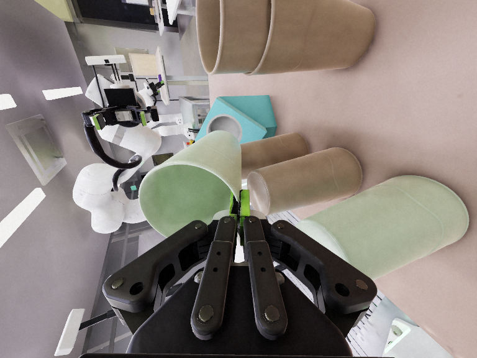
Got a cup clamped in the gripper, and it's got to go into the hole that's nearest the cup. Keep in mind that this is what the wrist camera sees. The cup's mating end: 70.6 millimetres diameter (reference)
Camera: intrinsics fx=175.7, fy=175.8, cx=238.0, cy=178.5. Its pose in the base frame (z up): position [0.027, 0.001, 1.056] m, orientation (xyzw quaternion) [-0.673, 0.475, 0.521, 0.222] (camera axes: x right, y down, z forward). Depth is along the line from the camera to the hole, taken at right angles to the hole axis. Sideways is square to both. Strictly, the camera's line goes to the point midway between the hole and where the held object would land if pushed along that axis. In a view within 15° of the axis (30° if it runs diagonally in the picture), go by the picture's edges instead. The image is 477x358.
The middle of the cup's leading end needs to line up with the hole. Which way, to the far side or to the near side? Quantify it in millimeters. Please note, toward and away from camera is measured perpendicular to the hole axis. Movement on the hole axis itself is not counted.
Can't tell exactly from this view: probably between 1.0 mm to the near side and 9.0 mm to the far side. A closer look or another angle would help.
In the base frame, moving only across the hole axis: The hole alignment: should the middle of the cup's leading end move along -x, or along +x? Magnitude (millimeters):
Can't tell exactly from this view: somewhere between 10.0 mm -x and 0.0 mm. A closer look or another angle would help.
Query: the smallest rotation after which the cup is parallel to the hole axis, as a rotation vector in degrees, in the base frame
[3, -1, -1]
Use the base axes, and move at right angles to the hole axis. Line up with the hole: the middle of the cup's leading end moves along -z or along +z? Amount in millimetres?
Hard to tell from this view: somewhere between 1.0 mm +z and 12.0 mm +z. I'd look again from closer, or from another side.
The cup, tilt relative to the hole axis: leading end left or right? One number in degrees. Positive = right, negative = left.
4
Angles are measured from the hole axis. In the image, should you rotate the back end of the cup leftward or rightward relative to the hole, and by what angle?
Rightward, 4°
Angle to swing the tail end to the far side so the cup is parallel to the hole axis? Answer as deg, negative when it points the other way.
0
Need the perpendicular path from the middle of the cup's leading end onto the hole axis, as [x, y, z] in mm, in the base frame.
[-1.9, 2.7, 5.7]
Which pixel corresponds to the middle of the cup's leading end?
(221, 150)
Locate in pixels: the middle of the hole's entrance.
(224, 133)
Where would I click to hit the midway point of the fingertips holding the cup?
(239, 199)
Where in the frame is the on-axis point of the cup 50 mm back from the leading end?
(215, 161)
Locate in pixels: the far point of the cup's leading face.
(215, 167)
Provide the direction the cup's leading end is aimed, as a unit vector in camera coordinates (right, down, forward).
[0.08, -0.46, 0.88]
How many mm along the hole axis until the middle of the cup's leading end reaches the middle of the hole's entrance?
Hard to tell from this far: probably 111 to 153 mm. A closer look would settle it.
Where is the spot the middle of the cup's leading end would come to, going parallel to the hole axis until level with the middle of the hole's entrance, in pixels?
(227, 132)
